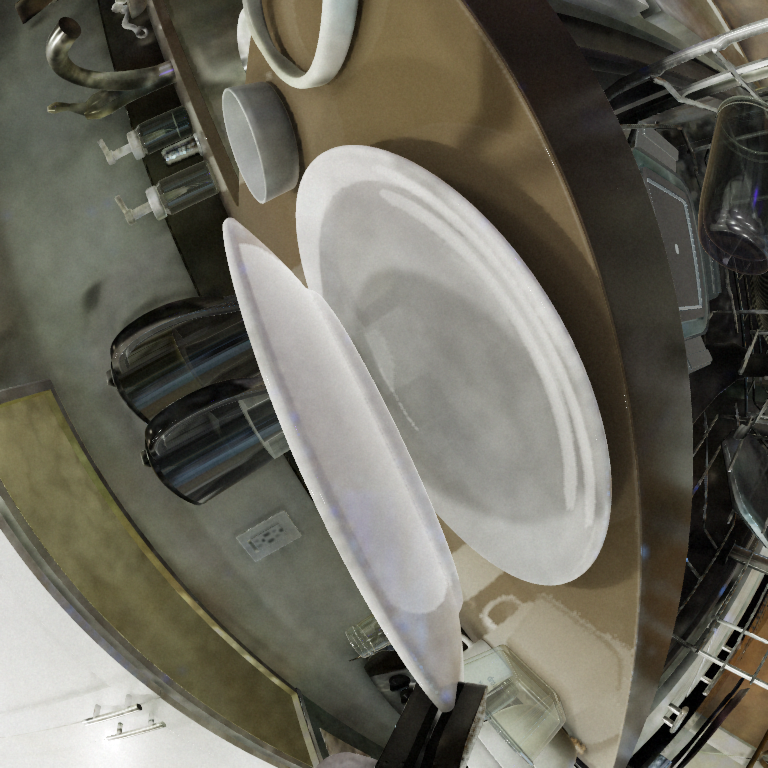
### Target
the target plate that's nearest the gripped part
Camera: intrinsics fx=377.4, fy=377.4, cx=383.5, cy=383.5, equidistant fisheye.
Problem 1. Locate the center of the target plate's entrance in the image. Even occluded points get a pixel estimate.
(403, 393)
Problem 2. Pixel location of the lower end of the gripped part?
(378, 452)
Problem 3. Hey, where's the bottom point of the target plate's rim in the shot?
(512, 572)
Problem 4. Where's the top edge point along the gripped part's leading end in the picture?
(312, 304)
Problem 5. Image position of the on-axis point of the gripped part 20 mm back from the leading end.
(333, 473)
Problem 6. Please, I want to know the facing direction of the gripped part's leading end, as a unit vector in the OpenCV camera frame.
[0.90, -0.39, 0.18]
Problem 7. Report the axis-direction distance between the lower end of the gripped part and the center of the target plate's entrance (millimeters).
22.9 mm
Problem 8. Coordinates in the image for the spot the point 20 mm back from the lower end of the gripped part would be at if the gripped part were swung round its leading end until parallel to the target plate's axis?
(336, 478)
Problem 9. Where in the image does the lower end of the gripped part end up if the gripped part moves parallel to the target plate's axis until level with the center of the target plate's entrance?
(425, 423)
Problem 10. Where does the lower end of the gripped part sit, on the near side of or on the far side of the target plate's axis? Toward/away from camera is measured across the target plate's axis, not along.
Near side
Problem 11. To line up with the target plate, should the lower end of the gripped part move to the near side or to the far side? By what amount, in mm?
Far side, 3.5 mm
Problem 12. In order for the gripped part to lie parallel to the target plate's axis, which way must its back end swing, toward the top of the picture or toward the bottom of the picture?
Down
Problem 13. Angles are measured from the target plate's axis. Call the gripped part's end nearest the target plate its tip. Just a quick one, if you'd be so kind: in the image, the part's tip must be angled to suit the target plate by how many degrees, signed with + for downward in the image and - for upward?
-7°
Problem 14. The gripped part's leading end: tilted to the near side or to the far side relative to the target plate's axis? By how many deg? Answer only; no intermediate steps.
Near side, 5°
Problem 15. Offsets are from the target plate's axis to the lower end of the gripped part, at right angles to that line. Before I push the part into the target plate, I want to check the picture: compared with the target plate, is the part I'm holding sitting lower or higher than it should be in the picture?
lower
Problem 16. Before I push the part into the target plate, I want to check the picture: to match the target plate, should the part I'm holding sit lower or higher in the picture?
higher
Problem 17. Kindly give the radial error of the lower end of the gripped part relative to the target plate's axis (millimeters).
16.2 mm
